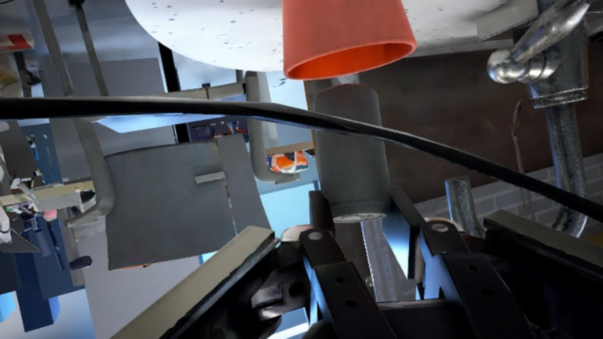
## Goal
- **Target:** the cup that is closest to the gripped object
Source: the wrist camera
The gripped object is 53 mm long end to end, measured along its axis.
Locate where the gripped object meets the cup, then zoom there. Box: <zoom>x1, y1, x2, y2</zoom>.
<zoom>270, 0, 540, 270</zoom>
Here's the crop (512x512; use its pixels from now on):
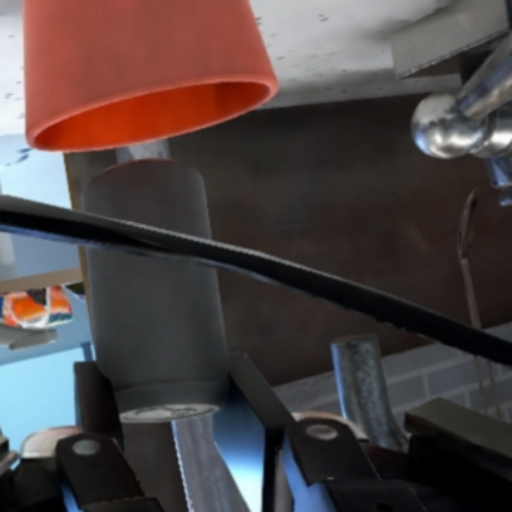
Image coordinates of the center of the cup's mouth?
(150, 120)
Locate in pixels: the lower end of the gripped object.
(141, 183)
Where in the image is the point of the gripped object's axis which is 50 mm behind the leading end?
(165, 398)
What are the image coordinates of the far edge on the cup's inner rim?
(152, 140)
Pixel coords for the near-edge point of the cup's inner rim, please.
(147, 94)
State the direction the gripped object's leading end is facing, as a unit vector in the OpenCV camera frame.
[-0.07, -0.96, 0.28]
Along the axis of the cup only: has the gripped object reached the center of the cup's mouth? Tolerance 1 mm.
No
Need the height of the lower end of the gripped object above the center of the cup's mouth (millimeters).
14 mm
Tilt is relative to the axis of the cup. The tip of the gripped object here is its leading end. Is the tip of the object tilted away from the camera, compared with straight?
Yes
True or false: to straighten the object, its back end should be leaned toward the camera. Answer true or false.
false
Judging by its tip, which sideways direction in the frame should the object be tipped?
Left
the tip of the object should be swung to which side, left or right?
left
